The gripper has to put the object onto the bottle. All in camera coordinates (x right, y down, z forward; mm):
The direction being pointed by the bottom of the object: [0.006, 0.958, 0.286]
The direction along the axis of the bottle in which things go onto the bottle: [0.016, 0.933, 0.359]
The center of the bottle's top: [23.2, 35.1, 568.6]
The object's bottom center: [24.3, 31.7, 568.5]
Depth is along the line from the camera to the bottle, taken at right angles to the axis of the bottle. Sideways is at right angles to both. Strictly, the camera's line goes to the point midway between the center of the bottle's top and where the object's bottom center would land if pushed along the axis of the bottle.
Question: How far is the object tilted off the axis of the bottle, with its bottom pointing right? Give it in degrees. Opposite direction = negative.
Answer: 0
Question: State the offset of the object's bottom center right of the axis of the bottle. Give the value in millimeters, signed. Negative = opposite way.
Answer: 1.2
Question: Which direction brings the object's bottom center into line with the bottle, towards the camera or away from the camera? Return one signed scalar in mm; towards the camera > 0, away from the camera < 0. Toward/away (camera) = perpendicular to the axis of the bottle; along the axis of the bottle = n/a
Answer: 1.2
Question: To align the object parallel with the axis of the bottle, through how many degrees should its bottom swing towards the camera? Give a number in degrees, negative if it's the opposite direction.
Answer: -4
